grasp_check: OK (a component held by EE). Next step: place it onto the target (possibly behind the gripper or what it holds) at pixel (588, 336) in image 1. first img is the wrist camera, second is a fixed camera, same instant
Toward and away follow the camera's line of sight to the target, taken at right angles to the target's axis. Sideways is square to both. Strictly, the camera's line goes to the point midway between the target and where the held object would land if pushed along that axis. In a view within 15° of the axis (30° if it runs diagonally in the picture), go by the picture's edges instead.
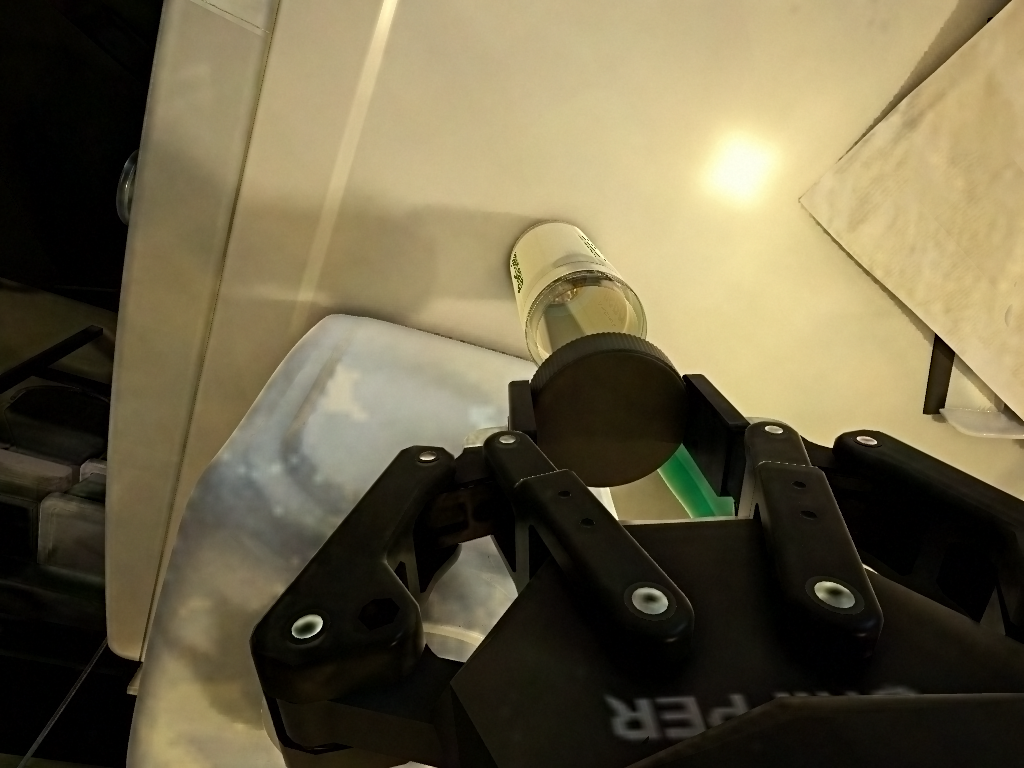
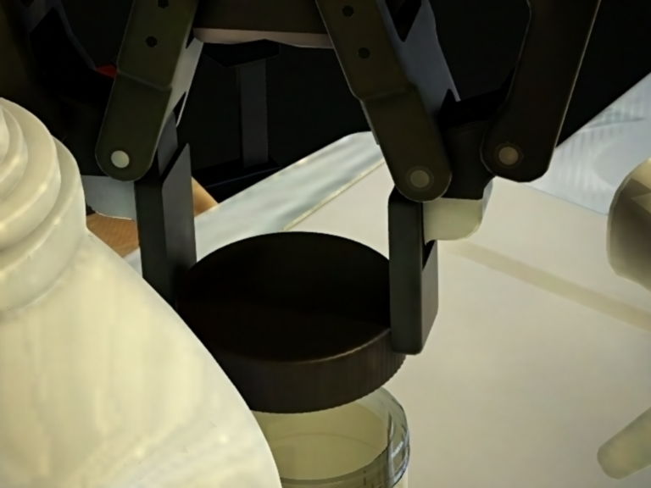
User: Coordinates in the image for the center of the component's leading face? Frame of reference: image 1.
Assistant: (602, 403)
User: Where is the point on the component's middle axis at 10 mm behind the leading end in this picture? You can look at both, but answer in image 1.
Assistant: (608, 419)
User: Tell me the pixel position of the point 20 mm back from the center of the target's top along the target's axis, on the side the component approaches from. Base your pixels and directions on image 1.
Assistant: (599, 359)
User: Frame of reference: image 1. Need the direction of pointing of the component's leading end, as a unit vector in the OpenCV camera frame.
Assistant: [-0.05, -0.47, 0.88]
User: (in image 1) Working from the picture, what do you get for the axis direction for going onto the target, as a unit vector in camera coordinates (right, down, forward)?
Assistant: [-0.06, -0.46, 0.88]
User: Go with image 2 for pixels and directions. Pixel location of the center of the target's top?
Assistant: (310, 423)
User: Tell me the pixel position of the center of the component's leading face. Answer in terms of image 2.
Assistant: (292, 342)
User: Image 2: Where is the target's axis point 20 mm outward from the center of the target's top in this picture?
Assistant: (308, 353)
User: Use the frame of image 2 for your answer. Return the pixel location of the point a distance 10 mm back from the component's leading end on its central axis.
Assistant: (290, 305)
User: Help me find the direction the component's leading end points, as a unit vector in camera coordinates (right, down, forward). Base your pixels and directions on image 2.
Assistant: [0.03, 0.83, 0.55]
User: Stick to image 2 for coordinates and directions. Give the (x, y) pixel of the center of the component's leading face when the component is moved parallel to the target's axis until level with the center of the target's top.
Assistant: (296, 452)
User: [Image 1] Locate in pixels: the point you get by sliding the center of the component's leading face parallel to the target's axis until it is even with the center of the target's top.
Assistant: (584, 363)
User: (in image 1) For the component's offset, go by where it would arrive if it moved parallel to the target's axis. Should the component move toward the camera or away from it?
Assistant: toward
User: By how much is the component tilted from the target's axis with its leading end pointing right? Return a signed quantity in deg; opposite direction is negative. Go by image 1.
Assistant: 1
